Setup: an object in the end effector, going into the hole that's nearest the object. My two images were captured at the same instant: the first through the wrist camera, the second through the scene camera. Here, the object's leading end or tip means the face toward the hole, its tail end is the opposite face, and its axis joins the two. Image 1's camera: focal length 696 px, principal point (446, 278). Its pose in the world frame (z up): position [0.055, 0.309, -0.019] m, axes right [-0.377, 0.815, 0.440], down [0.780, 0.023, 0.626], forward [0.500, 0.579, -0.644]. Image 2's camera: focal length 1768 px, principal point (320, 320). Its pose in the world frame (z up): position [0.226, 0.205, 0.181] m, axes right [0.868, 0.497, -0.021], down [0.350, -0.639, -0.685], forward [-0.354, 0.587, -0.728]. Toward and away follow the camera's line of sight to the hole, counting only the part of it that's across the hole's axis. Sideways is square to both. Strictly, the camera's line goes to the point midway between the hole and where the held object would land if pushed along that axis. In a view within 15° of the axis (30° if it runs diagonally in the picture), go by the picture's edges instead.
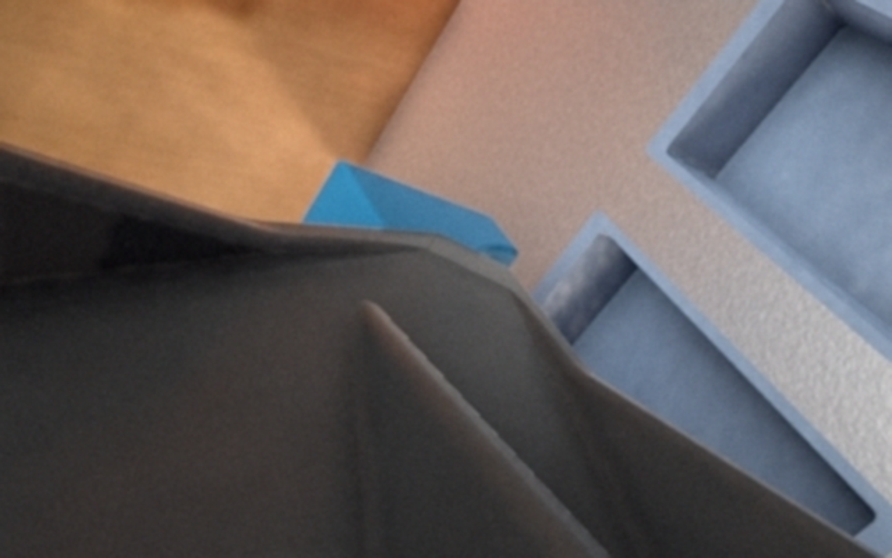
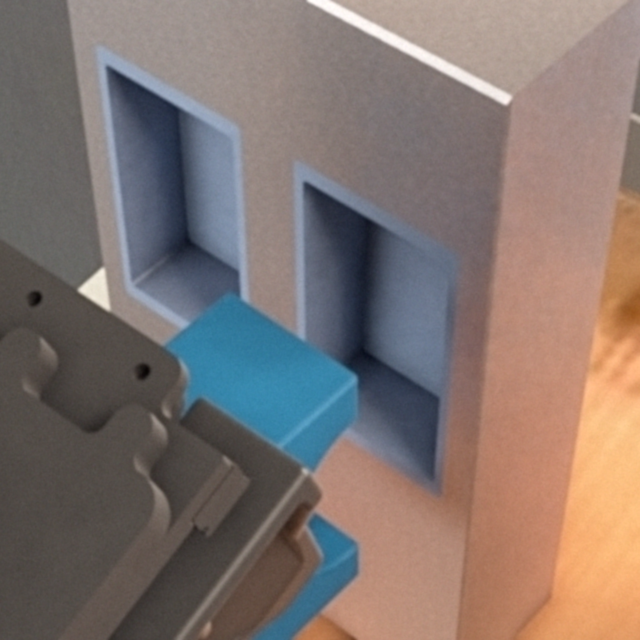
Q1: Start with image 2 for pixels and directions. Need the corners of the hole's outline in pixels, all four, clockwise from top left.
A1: (302, 178), (449, 264), (434, 484), (306, 399)
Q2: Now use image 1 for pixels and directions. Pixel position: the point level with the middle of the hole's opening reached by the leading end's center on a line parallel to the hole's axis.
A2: (621, 417)
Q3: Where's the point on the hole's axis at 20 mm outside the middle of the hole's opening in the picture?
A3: (573, 412)
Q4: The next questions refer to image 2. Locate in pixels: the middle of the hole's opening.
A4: (371, 338)
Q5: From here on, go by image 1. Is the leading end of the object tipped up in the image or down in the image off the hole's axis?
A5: Down
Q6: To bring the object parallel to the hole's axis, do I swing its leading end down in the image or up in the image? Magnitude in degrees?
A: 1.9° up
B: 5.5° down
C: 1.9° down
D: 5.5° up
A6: A
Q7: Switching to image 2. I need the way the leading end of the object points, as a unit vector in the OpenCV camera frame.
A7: [0.67, -0.57, 0.48]
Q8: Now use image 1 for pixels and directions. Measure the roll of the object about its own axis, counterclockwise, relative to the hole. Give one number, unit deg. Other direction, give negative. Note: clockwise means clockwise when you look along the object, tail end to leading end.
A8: +0.2
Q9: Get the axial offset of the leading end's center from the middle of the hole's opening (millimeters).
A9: 25.2 mm
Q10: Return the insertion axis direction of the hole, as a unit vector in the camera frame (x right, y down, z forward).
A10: [0.73, 0.17, 0.66]
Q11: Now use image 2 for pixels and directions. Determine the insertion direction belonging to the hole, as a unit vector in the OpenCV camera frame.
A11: [0.65, -0.56, 0.51]
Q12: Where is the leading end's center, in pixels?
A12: (297, 438)
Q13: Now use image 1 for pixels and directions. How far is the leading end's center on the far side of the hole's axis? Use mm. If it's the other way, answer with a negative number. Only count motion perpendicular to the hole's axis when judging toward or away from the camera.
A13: +4.9
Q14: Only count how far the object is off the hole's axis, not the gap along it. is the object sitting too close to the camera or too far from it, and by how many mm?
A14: too far from the camera, 4.9 mm
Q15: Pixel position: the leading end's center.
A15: (524, 410)
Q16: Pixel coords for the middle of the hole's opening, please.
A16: (647, 417)
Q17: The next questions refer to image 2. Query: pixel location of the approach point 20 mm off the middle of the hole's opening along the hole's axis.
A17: (301, 400)
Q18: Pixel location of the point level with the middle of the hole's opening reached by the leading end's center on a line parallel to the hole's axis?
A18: (385, 359)
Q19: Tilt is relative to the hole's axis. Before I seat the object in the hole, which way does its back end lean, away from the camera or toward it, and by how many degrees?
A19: Away from the camera, by 1.8 degrees.
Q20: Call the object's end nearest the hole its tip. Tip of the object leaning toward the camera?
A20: Yes
